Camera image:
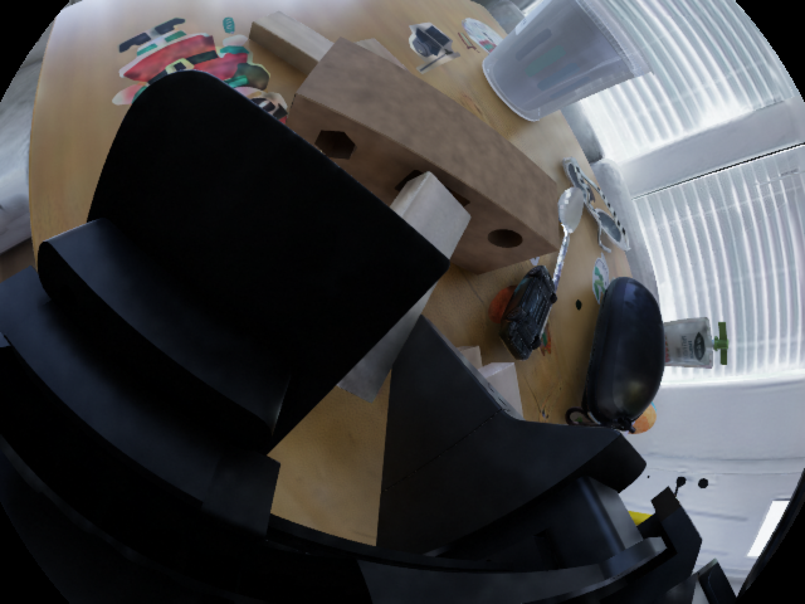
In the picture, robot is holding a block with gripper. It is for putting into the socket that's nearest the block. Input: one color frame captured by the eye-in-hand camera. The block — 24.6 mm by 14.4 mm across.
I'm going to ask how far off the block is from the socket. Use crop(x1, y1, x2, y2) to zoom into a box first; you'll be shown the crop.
crop(380, 120, 530, 270)
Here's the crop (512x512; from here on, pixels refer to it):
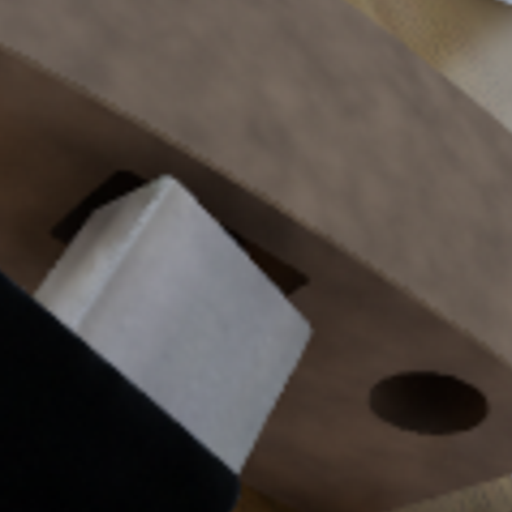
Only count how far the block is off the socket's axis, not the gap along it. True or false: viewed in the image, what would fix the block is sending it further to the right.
False
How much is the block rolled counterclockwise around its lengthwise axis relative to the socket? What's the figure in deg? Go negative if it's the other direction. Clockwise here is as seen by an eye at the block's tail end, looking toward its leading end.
-8
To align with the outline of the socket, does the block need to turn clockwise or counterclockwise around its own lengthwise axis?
Counterclockwise
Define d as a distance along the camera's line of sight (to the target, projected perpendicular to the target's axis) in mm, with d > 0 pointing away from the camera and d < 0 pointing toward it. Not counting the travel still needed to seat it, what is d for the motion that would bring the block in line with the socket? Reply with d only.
4.2
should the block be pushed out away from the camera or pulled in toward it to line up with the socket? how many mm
pushed out away from the camera, 4.2 mm
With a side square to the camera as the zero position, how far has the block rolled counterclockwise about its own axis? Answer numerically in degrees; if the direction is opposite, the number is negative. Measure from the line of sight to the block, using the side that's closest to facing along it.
-26
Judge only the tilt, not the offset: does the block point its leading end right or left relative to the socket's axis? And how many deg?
Right, 16 degrees
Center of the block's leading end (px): (203, 269)
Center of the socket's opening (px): (179, 255)
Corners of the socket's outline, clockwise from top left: (45, 233), (121, 166), (314, 280), (226, 330)
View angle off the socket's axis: 53 degrees
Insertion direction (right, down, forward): [0.21, -0.94, 0.28]
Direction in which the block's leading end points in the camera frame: [0.47, -0.84, 0.28]
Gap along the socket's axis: 4.4 mm
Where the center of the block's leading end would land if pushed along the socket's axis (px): (209, 238)
